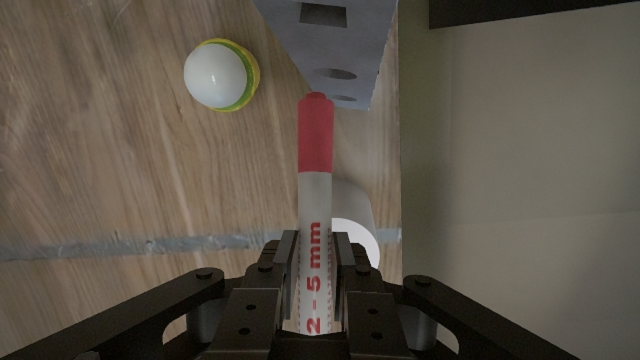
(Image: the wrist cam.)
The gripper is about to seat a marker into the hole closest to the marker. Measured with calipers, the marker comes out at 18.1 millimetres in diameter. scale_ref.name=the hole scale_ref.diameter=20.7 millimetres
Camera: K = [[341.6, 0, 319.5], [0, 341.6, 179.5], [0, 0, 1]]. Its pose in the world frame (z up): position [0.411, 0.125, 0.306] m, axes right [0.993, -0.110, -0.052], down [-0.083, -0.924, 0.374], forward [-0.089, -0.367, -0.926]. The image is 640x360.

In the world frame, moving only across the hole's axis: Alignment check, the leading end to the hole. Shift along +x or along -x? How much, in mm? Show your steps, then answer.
Move right ≈ 8.2 mm, along [0.97, -0.25, -0.02]
Move farther from the camera ≈ -0.1 mm, along [-0.09, -0.28, -0.96]
x: 8.2 × 0.97 + -0.1 × -0.09 = 8.0 mm
=> 8.0 mm +x
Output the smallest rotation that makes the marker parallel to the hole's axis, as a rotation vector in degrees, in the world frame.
[10, -5, -8]
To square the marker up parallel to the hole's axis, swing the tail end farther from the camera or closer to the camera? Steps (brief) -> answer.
If it were straight, the marker would be seen about 81° from end-on
It's seen about 70° from end-on
Its tail end leans 81 - 70 = 11° closer to the camera, so its leading end points farther from the camera
=> Farther
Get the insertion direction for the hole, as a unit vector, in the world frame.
[0.24, 0.93, -0.29]
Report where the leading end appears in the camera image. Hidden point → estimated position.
(315, 94)
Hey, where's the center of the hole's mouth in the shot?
(335, 74)
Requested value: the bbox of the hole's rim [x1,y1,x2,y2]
[314, 68, 357, 79]
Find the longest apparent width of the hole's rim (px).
43
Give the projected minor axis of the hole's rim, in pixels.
10
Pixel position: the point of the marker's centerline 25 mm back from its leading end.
(315, 145)
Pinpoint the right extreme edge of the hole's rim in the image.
(357, 77)
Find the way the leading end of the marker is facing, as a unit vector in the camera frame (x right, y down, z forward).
[0.00, -0.99, 0.11]
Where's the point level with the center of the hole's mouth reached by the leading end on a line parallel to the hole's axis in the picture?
(318, 71)
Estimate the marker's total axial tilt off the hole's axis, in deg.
14
